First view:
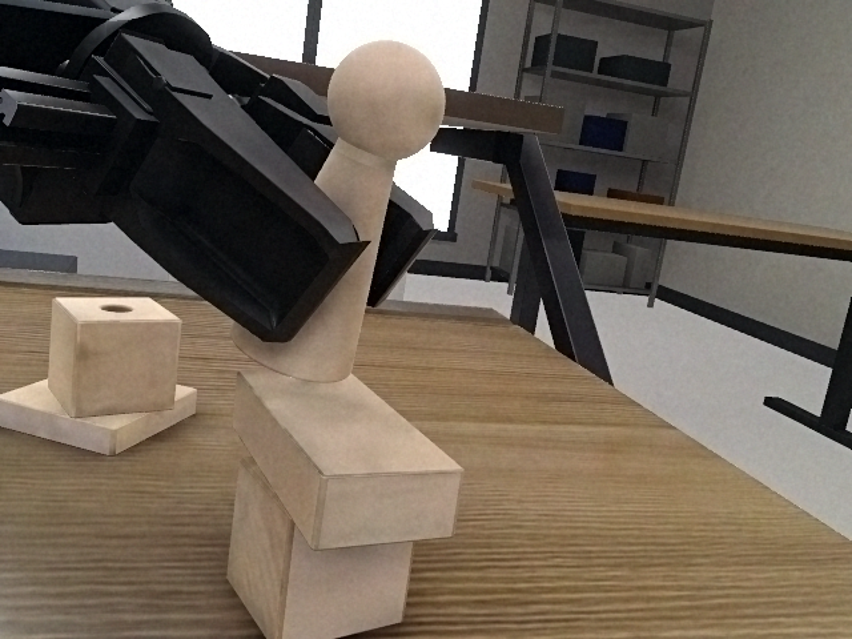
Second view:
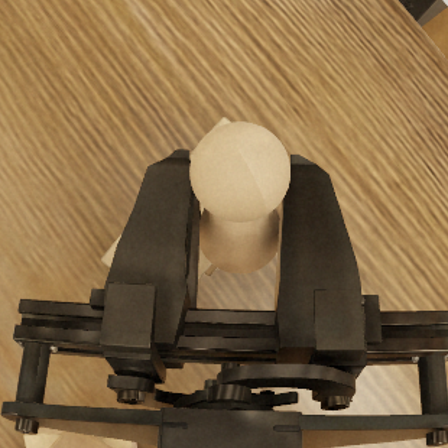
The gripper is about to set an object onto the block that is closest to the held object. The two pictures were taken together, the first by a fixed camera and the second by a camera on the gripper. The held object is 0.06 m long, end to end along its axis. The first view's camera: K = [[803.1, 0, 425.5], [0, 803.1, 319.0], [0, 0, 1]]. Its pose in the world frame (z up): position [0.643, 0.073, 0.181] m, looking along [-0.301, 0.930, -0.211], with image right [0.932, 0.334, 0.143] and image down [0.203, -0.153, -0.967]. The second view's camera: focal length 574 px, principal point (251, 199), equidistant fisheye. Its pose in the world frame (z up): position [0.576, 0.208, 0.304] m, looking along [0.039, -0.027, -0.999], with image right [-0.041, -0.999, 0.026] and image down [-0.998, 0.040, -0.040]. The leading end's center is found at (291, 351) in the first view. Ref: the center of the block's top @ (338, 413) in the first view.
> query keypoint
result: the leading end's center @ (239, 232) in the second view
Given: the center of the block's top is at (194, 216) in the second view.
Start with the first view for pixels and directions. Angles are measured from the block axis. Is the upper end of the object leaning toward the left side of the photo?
No

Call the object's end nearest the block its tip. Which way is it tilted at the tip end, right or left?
left

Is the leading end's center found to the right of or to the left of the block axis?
Left

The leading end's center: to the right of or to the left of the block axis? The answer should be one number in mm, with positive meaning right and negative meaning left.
-11

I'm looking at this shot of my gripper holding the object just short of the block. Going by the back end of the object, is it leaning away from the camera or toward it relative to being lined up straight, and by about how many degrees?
Toward the camera, 7°

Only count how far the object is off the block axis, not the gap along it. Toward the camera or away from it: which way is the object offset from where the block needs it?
Toward

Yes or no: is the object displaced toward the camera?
Yes
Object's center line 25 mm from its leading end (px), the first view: (336, 232)
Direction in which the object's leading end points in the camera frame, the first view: [-0.38, 0.88, 0.29]
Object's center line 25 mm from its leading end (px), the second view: (240, 207)
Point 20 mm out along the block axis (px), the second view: (188, 216)
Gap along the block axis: 15 mm
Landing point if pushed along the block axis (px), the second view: (239, 231)
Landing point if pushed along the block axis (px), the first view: (282, 425)

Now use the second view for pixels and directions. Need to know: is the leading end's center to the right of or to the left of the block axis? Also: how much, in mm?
14 mm right

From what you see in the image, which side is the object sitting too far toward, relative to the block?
The right
